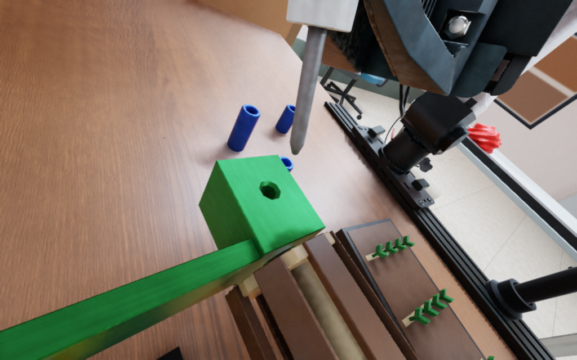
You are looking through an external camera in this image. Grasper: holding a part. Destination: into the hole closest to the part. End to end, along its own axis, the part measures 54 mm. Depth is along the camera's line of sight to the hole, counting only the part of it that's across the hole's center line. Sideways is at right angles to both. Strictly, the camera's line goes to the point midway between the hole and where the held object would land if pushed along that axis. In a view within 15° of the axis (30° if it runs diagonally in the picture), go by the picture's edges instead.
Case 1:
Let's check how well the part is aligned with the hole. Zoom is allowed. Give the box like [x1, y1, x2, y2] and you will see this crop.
[190, 20, 400, 230]
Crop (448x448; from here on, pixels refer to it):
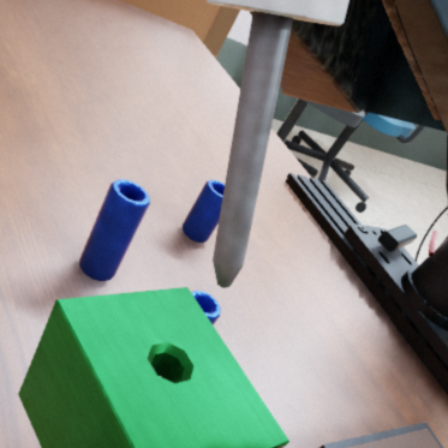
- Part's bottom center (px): [223, 286]
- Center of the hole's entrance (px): [171, 362]
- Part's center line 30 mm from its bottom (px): [269, 36]
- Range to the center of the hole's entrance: 8.3 cm
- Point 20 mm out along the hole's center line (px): [229, 279]
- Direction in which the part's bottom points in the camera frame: [-0.15, 0.83, 0.54]
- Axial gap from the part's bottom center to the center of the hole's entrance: 19 mm
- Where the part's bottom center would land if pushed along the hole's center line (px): [166, 367]
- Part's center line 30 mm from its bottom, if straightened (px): [366, 82]
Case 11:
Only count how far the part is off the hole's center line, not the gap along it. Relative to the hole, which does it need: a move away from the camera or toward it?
away
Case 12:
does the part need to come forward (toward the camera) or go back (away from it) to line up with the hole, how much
back, 2 mm
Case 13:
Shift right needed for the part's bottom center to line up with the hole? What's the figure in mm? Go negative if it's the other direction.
0
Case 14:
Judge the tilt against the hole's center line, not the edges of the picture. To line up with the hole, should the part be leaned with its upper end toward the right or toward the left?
Its upper end should be leaned toward the right.
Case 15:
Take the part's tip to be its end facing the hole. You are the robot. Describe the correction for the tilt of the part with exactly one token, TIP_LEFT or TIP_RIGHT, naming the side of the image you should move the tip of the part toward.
TIP_LEFT
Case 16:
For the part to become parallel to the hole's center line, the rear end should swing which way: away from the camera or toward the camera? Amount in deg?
Toward, 5°
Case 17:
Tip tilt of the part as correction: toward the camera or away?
As correction, the tip should be tilted 5° away from the camera.
